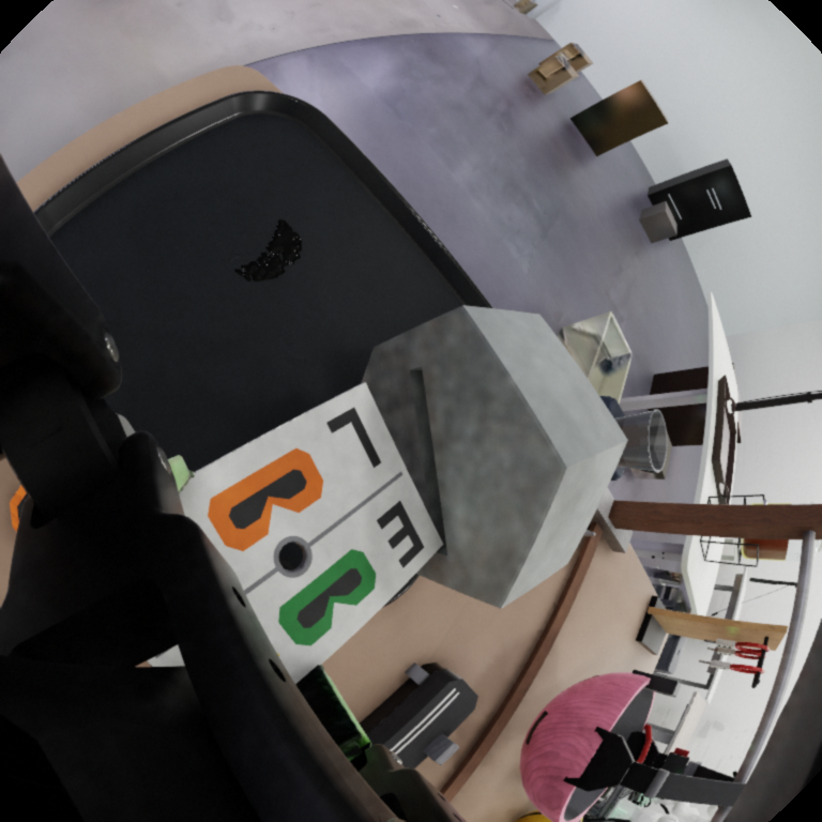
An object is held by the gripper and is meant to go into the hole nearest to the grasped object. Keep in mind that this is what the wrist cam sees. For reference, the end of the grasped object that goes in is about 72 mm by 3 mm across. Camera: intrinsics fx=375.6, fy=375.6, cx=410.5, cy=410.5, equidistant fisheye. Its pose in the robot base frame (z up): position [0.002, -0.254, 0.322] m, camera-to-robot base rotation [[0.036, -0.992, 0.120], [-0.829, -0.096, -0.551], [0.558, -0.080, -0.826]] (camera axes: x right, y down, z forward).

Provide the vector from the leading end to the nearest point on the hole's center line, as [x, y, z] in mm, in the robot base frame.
[-0.4, -0.1, -0.3]

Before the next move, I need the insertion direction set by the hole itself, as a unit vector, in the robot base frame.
[0.21, -0.98, 0.00]

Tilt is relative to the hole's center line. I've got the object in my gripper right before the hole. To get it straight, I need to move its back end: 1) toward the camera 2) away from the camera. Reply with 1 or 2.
2

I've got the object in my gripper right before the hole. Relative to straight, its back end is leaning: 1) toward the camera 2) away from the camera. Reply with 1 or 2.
1

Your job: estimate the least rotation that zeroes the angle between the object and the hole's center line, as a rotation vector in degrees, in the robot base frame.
[-11, -2, -18]

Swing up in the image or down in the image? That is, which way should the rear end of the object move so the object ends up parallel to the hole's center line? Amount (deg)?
20° up

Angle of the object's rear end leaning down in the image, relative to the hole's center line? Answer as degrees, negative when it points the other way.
20

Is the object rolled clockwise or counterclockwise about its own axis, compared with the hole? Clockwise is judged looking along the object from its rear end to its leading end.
counterclockwise

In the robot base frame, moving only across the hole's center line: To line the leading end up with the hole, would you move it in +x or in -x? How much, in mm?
0 mm

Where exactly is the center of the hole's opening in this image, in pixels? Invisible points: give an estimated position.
[429, 464]

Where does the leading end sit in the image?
[404, 469]

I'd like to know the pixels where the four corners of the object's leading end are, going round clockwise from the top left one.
[361, 384], [366, 382], [443, 543], [438, 543]

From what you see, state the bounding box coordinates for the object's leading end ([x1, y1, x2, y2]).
[361, 382, 443, 543]

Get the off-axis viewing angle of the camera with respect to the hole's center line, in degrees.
54

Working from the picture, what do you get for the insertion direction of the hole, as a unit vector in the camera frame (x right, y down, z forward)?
[0.82, -0.11, 0.56]

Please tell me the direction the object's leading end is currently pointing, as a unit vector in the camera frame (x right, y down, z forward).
[0.61, -0.40, 0.68]

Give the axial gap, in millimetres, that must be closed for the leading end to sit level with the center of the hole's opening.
12 mm

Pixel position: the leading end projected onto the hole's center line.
[404, 470]

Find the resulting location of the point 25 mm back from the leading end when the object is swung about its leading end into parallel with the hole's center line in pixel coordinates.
[344, 482]

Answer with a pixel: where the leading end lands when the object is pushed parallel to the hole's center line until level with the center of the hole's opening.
[429, 463]
